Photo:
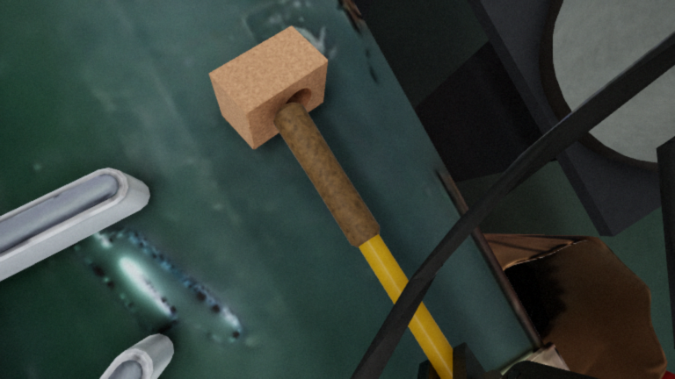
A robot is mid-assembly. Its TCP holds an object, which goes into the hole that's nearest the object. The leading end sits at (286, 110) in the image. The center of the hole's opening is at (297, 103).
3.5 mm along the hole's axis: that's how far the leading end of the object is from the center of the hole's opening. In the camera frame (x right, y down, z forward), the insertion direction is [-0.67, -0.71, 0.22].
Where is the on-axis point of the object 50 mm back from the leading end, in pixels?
(334, 186)
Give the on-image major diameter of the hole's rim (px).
38 px
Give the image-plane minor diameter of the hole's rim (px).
17 px
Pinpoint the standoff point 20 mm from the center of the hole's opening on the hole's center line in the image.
(320, 126)
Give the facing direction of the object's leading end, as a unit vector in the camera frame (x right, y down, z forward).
[-0.53, -0.82, 0.20]
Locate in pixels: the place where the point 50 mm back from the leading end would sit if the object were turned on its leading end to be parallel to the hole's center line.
(348, 174)
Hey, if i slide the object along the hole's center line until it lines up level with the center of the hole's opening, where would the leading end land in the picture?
(281, 106)
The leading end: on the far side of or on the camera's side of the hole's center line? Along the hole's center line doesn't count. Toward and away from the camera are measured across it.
camera's side
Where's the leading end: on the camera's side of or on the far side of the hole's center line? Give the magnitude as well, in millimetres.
camera's side, 10 mm
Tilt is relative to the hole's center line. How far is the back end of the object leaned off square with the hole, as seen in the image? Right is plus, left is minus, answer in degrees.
-10°
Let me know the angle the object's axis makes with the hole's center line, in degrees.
10 degrees
